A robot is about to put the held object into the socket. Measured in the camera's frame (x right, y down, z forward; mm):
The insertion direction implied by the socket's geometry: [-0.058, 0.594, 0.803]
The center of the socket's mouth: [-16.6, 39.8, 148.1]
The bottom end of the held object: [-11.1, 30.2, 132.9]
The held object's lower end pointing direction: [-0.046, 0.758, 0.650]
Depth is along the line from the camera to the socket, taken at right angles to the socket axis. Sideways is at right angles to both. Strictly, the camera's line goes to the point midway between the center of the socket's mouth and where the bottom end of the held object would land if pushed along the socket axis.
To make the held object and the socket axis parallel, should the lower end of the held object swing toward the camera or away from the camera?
Away
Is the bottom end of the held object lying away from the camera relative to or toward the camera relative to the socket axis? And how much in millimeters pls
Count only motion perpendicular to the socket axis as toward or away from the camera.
Toward, 1.9 mm
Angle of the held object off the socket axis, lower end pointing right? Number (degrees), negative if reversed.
-1
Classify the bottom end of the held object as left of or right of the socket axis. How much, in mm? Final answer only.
Right, 4.3 mm
